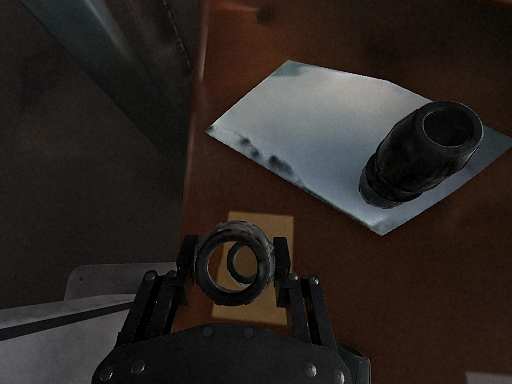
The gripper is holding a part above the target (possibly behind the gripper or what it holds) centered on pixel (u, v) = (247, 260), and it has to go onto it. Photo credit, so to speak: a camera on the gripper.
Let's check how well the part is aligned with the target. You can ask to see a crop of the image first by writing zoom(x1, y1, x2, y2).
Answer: zoom(170, 200, 310, 340)
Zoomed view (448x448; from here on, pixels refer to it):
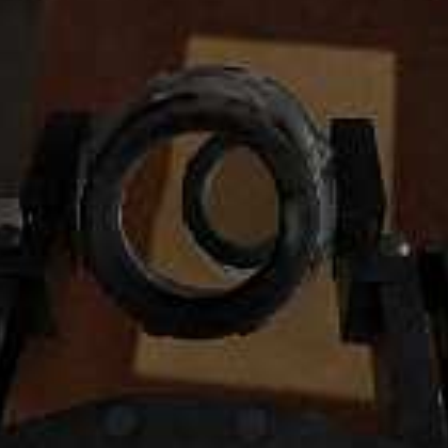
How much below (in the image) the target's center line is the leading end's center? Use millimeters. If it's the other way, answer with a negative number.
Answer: -1
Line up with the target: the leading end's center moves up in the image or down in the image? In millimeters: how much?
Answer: Down, 1 mm
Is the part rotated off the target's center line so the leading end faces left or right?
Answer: Left
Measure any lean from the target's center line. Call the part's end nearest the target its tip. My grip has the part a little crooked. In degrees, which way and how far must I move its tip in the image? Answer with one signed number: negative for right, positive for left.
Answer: -9°
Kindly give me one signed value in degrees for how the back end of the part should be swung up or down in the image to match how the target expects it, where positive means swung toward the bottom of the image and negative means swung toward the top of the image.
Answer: -8°
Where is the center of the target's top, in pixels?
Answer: [248, 194]
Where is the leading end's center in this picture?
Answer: [214, 183]
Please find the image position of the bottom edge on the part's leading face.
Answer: [212, 307]
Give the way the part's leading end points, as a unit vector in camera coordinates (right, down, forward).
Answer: [-0.03, 0.16, 0.99]
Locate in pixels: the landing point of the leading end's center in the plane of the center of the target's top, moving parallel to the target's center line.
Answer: [248, 191]
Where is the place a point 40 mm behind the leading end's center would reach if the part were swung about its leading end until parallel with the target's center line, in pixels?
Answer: [160, 171]
